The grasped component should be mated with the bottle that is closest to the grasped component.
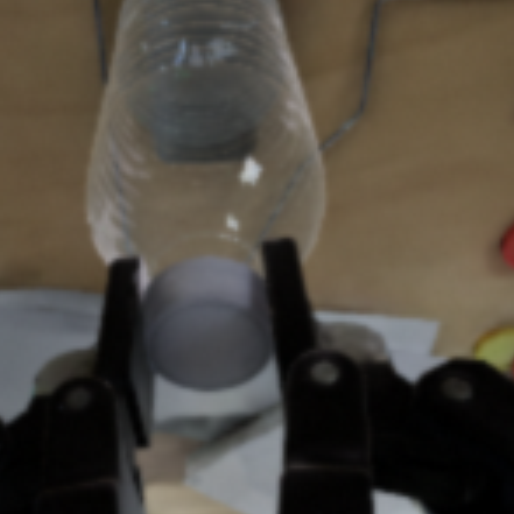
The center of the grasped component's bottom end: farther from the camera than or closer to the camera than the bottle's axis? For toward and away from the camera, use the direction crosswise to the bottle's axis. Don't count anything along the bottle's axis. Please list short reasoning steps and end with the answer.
Leading end at [207, 309], bottle at [206, 286]
Gap along the axis ≈ 10.1 mm
Pushed straight on, it lands at [206, 281]
Its miss has a component of 5.4 px closer to the camera
Scale that way ≈ 3.57 px/mm
Offset = 5.4 / 3.57 = 1.5 mm
Final answer: Closer

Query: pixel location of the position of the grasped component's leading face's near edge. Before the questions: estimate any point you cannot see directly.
[205, 255]

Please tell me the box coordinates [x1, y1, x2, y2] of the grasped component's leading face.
[140, 255, 274, 357]

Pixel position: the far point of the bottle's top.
[207, 333]

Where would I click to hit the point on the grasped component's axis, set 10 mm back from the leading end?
[208, 341]

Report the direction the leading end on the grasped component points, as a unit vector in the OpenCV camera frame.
[0.05, -0.65, 0.76]

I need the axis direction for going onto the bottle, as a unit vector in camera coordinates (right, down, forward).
[0.05, -0.64, 0.77]

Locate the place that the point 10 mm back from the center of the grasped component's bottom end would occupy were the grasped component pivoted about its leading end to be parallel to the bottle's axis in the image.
[208, 341]

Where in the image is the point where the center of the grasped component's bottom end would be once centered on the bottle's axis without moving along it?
[207, 315]
